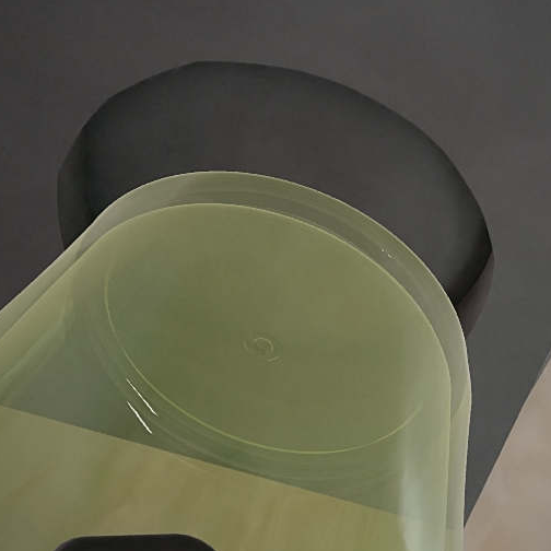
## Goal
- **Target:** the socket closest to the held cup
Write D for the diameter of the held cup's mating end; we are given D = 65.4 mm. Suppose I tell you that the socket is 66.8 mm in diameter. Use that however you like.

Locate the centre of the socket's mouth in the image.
(270, 252)

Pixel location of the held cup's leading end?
(269, 331)

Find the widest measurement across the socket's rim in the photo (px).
448 px

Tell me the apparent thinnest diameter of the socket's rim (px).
325 px

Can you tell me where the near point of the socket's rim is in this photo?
(326, 75)

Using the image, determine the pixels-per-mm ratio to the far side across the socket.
4.8

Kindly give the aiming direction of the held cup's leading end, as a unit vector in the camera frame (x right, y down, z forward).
[0.24, -0.64, 0.73]

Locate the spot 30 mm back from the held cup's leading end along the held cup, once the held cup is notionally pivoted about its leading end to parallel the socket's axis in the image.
(221, 484)

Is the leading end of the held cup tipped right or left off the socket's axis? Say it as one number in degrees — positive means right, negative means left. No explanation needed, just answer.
+4

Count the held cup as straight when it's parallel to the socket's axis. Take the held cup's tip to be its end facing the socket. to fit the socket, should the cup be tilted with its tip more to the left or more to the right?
left

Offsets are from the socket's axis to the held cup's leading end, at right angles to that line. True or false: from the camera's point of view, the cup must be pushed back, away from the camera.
False

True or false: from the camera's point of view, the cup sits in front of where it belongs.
False

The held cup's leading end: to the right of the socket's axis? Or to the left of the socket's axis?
Right

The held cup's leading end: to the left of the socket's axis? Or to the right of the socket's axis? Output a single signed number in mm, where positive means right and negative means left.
+3.6

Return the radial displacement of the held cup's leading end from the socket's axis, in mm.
10.2 mm
